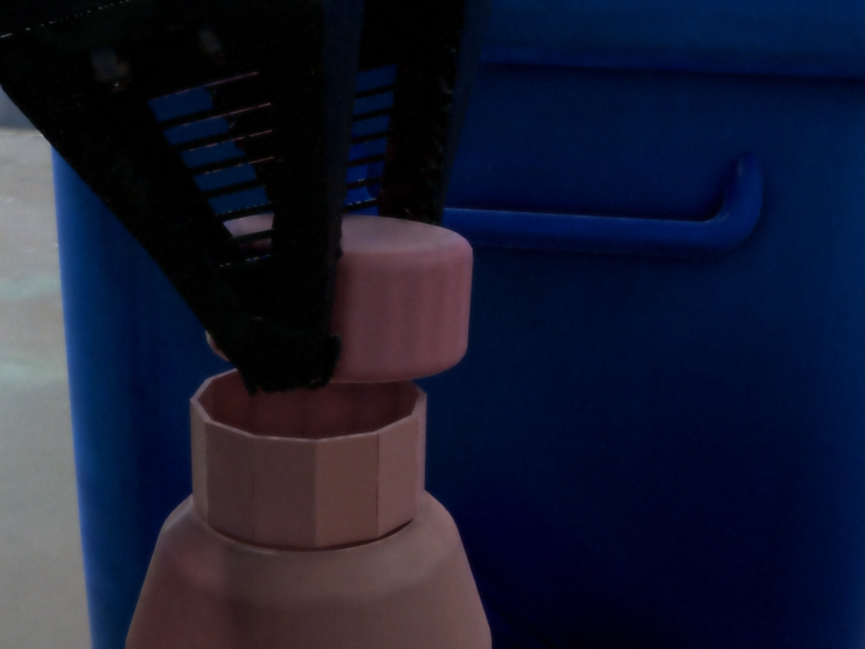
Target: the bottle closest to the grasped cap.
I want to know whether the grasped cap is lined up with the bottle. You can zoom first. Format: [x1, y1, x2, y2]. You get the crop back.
[140, 80, 580, 520]
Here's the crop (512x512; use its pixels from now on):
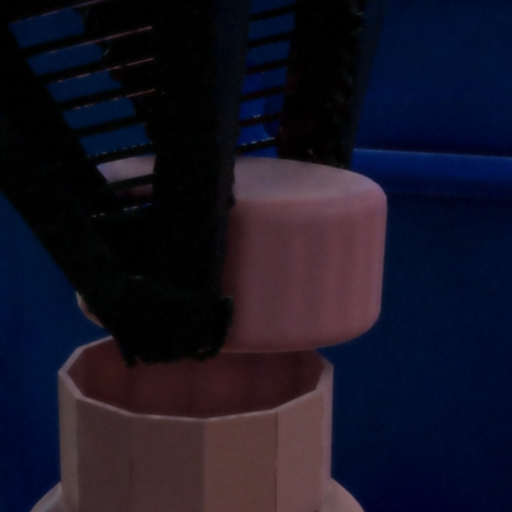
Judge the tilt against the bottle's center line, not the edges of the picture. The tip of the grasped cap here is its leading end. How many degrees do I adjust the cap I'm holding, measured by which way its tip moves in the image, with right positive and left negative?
3°
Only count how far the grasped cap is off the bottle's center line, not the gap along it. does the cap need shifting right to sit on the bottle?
no
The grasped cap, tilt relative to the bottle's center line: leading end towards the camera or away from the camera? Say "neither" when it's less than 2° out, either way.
Towards
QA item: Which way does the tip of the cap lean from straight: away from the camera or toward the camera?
The tip leans 6° toward the camera.
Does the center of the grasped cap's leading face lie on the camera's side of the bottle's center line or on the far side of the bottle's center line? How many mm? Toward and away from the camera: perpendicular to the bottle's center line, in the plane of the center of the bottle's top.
Far side, 8 mm
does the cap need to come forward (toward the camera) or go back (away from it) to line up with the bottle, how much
forward, 8 mm
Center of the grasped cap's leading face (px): (228, 318)
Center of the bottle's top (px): (196, 368)
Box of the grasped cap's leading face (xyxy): [80, 285, 374, 355]
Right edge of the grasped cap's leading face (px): (374, 324)
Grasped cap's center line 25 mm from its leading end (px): (235, 179)
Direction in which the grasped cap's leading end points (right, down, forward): [-0.06, 0.98, 0.21]
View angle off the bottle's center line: 69°
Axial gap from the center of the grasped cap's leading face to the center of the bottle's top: 6 mm
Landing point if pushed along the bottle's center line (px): (228, 352)
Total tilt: 6°
